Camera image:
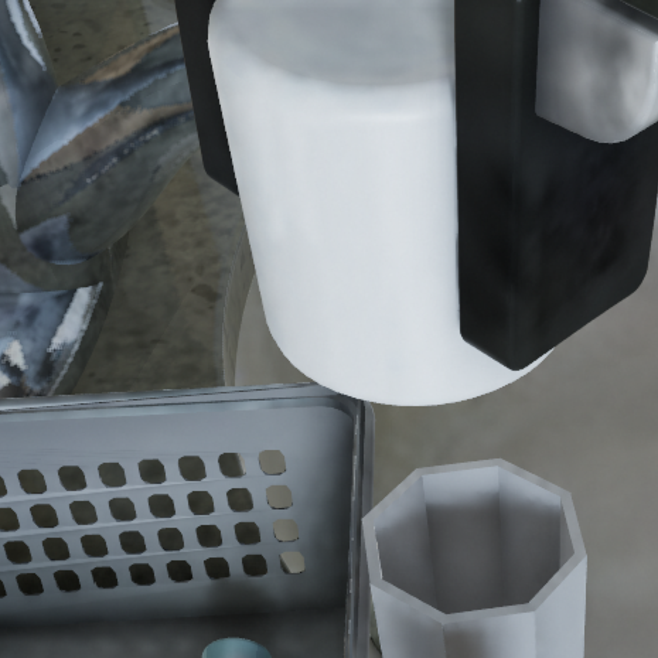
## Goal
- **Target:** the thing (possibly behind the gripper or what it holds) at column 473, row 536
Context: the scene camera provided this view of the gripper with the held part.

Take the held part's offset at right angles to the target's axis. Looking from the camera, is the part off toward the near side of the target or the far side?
Far side

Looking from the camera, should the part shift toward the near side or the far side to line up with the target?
Near side

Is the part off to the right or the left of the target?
It's off to the left.

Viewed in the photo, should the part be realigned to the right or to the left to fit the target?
Right
